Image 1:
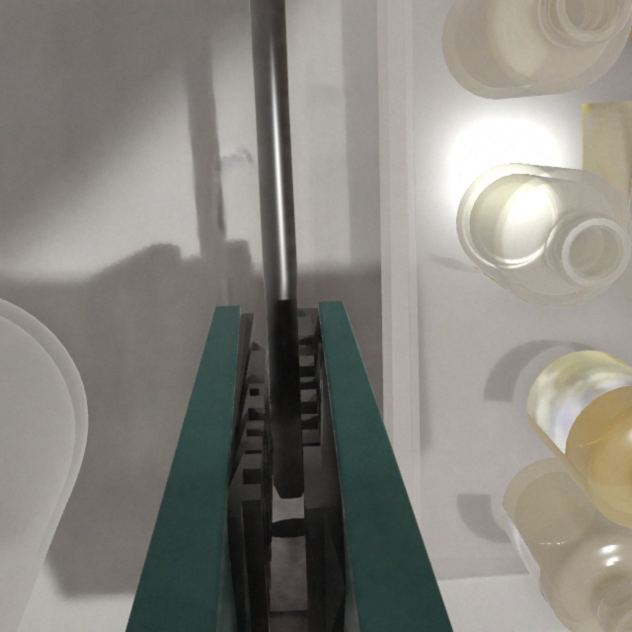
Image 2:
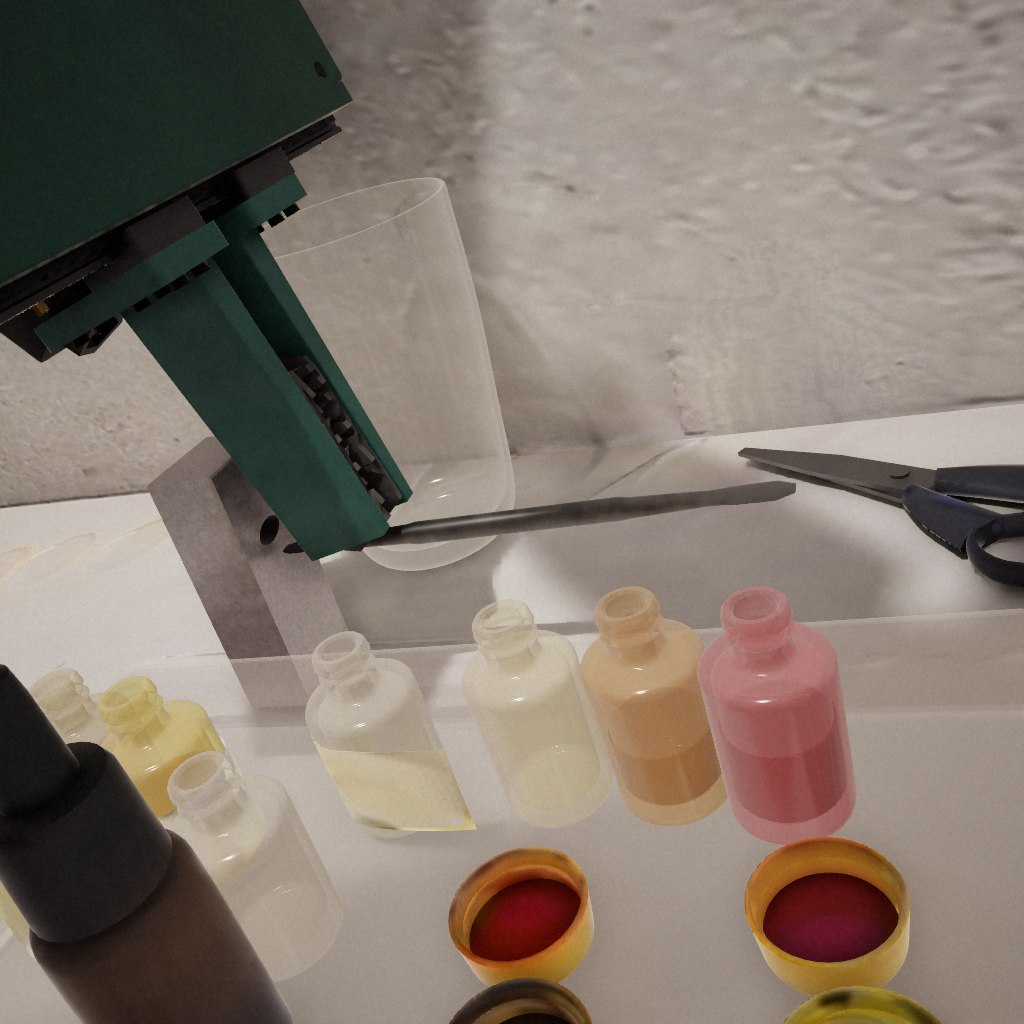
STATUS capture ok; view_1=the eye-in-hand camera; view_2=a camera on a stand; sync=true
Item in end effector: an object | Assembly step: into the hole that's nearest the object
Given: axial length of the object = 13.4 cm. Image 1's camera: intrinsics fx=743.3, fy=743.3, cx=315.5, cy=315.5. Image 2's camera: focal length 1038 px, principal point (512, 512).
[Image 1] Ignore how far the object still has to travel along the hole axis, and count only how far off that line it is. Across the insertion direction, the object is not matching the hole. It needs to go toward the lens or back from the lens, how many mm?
Toward the lens, 6.3 mm.
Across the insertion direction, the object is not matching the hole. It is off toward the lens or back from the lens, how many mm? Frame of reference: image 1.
Back from the lens, 6.3 mm.
